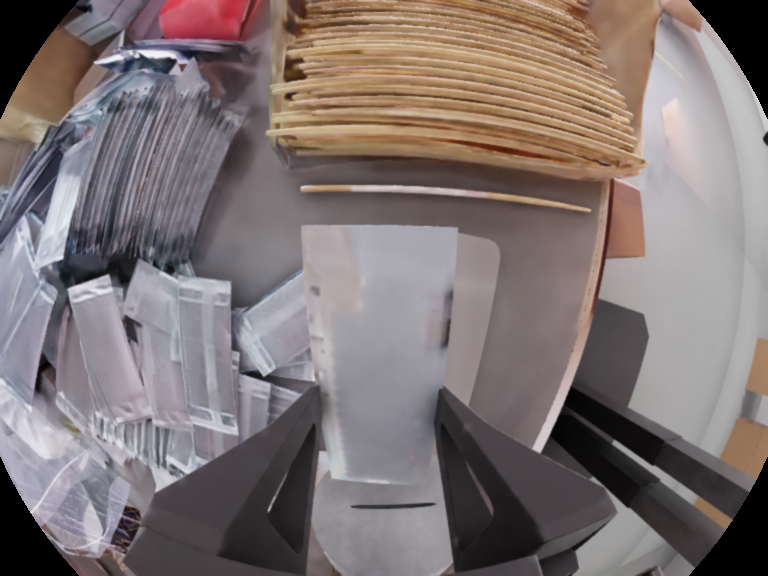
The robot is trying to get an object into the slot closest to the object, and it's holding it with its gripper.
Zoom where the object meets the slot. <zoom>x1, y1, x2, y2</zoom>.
<zoom>160, 116, 620, 576</zoom>
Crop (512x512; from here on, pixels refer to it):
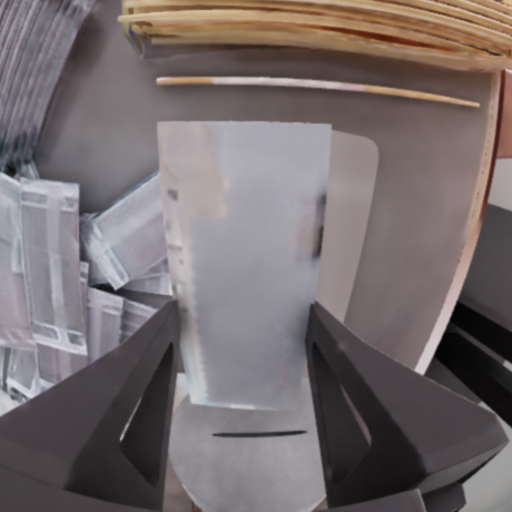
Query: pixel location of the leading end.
(243, 408)
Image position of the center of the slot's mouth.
(260, 434)
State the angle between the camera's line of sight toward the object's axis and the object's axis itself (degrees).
33
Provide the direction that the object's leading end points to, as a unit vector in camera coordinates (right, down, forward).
[-0.01, 0.95, 0.31]
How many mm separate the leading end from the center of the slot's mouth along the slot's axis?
26.1 mm
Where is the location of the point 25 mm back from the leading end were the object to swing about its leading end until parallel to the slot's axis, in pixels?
(243, 379)
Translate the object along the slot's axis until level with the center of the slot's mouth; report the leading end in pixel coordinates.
(243, 431)
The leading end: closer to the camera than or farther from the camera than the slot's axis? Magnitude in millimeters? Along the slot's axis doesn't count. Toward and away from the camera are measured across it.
1.8 mm farther
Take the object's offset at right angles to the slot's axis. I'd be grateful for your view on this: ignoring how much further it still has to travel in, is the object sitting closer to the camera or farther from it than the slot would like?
farther
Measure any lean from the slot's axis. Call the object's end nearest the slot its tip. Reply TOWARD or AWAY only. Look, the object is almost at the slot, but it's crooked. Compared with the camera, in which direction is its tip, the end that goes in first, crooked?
TOWARD
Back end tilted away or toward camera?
away
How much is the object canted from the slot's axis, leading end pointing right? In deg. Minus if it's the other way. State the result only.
1
